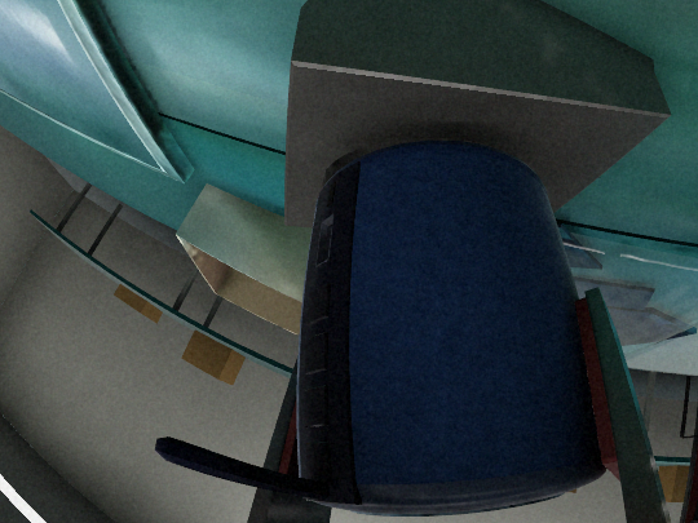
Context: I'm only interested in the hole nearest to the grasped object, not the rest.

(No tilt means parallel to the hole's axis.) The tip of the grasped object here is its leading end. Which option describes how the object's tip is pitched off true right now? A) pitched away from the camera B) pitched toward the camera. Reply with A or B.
A
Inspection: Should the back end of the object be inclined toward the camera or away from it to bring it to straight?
The back end should be inclined 12° away from the camera.
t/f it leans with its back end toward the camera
true
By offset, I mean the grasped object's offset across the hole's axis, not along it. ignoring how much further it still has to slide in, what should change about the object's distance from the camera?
make it farther
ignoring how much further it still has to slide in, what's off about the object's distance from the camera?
it's too close
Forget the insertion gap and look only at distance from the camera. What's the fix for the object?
Move it away from the camera.
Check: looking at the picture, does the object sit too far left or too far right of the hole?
Too far right
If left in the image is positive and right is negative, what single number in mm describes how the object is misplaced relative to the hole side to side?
-2.9 mm
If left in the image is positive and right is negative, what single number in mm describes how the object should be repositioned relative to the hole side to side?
+2.9 mm
